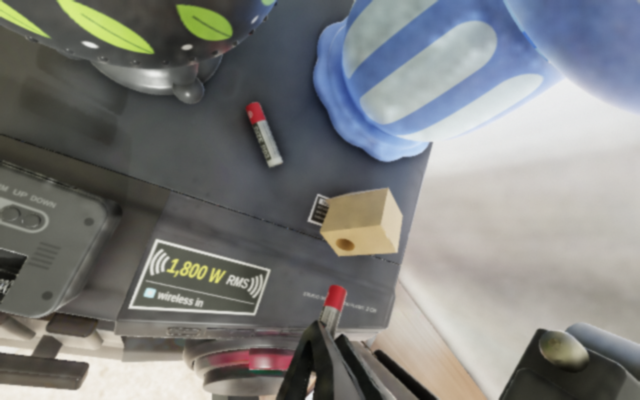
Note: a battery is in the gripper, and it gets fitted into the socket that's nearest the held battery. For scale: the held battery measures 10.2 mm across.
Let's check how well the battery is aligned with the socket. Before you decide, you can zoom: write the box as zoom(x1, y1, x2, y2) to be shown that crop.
zoom(280, 230, 410, 360)
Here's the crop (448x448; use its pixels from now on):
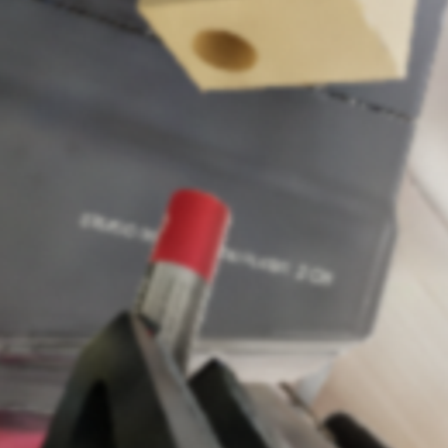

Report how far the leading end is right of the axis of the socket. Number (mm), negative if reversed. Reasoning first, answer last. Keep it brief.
Leading end at [203, 197], socket at [224, 51]
Gap along the axis ≈ 28.4 mm
Pushed straight in, it lands at [242, 58]
Its miss has a component of 20.0 px right
Scale that way ≈ 5.43 px/mm
Offset = 20.0 / 5.43 = 3.7 mm
Final answer: +3.7

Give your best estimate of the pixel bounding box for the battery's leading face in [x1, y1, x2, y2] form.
[175, 181, 232, 212]

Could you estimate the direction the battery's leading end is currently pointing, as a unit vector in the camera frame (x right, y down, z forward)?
[0.33, -0.70, 0.63]

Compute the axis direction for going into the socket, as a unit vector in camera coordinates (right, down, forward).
[0.30, -0.70, 0.65]

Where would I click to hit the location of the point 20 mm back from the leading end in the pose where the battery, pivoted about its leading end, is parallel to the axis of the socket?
[169, 316]
